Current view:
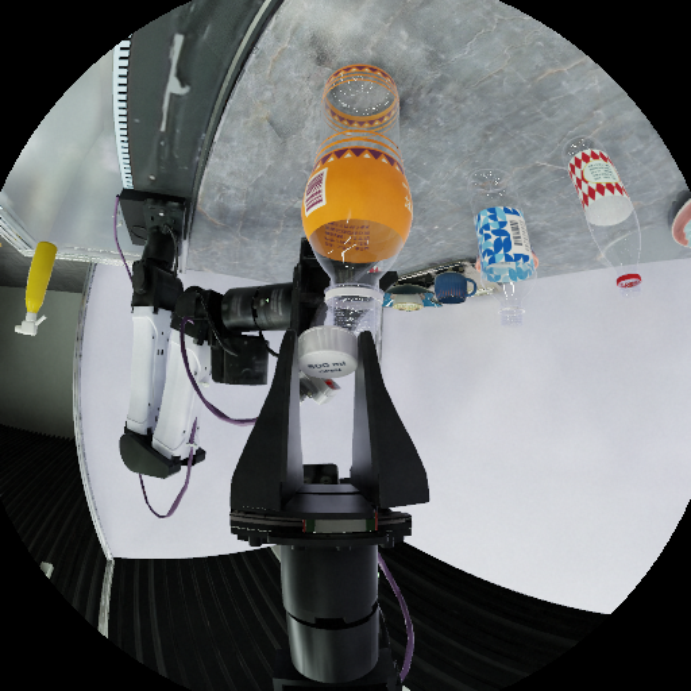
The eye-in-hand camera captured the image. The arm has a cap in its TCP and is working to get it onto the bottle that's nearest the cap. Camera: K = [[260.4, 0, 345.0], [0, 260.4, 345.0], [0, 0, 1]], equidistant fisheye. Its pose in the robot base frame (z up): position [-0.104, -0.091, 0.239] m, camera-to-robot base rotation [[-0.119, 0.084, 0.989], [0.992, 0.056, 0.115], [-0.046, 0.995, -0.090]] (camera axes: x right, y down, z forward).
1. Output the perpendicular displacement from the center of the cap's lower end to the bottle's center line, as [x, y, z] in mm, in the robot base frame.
[-2.8, 12.1, 0.0]
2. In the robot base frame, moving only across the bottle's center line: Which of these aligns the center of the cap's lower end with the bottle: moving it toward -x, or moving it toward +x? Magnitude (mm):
Can't tell exactly from this view: somewhere between 11.0 mm -x and 3.0 mm +x. A closer look or another angle would help.
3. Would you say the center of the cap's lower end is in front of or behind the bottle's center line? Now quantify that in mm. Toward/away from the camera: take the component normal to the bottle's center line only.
Can't tell exactly from this view: probably between 8.0 mm in front and 10.0 mm behind. I'd look again from closer, or from another side.
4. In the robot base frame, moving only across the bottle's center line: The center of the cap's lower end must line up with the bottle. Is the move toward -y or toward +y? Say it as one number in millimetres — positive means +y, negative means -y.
+12.1
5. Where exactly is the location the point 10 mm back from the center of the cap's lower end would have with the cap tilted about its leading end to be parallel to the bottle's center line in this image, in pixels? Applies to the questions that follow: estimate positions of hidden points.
(327, 362)
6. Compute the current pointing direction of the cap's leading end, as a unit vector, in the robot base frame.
[0.44, -0.01, -0.90]
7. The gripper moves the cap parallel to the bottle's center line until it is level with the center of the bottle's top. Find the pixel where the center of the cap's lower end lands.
(328, 328)
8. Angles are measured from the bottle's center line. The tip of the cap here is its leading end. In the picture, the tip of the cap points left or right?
left
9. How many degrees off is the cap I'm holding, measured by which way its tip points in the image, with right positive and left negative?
-3°
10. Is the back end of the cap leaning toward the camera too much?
Yes
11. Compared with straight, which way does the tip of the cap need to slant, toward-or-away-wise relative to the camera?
Toward the camera
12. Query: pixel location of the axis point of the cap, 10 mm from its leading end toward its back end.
(327, 360)
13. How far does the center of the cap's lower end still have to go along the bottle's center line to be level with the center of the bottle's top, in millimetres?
7.0 mm
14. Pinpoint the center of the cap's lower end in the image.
(328, 342)
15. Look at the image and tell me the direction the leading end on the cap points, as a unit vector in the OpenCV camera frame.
[-0.02, -0.86, 0.52]
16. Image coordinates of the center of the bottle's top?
(353, 329)
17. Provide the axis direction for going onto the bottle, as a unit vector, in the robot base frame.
[0.00, 0.00, -1.00]
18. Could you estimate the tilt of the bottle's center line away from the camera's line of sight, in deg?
81°
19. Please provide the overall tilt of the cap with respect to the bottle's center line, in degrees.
26°
